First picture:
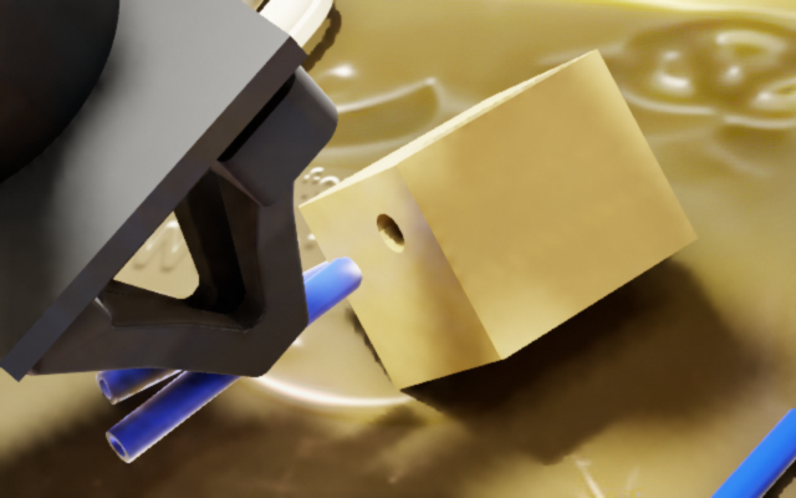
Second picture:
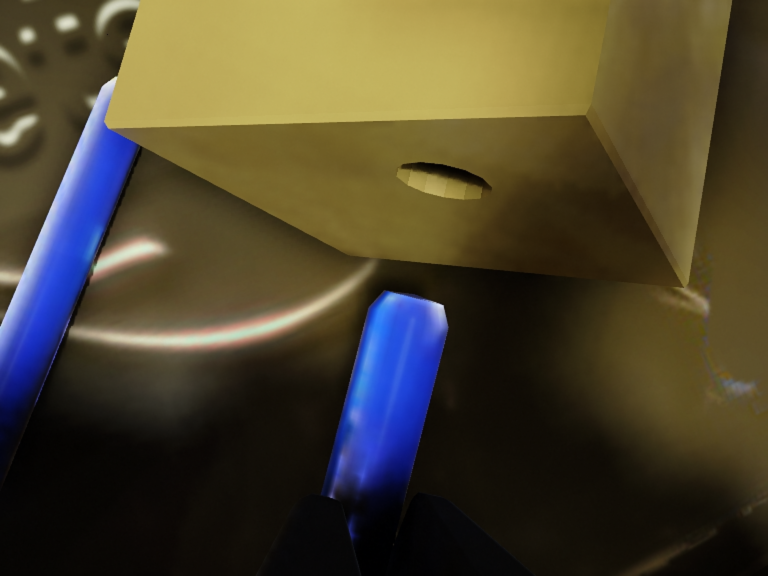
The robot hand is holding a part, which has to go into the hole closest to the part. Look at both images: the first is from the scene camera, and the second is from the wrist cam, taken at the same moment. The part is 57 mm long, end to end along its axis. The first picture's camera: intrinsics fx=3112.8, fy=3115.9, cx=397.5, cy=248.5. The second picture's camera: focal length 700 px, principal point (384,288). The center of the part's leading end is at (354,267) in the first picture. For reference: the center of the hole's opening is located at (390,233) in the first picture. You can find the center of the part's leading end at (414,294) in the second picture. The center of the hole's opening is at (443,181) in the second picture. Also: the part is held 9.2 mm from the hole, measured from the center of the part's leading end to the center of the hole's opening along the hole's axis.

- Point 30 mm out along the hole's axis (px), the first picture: (264,306)
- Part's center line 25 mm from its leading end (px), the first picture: (252,345)
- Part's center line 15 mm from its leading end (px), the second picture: (371,467)
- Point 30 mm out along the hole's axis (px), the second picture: (362,556)
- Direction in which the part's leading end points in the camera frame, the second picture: [0.24, -0.97, 0.00]
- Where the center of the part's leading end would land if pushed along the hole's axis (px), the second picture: (437,191)
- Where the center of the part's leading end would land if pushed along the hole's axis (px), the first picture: (392,245)
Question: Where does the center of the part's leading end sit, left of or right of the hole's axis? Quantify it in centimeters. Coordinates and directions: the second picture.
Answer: 0.0 cm
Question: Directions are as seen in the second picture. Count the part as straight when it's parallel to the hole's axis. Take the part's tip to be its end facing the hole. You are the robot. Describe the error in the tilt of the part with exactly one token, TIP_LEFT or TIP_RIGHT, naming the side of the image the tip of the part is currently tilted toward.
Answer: TIP_RIGHT
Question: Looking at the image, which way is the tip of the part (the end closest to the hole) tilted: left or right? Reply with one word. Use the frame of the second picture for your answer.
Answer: right
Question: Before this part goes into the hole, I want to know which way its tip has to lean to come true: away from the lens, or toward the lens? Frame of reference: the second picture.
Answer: Away from the lens
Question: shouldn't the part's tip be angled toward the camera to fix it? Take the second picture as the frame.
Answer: no
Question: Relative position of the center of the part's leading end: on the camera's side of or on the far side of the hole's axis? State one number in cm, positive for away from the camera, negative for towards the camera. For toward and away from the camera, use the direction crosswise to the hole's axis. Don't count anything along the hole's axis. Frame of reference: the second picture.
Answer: 0.3
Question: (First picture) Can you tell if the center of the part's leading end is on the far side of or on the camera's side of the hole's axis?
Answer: Far side
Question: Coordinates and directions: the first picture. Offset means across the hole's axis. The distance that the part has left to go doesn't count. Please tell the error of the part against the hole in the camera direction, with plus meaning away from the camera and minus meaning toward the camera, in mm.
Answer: +2 mm
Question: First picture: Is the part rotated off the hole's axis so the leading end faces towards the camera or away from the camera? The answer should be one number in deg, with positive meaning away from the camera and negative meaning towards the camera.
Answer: -7
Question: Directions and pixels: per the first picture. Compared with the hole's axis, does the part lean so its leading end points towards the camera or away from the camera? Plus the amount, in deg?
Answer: 7° towards
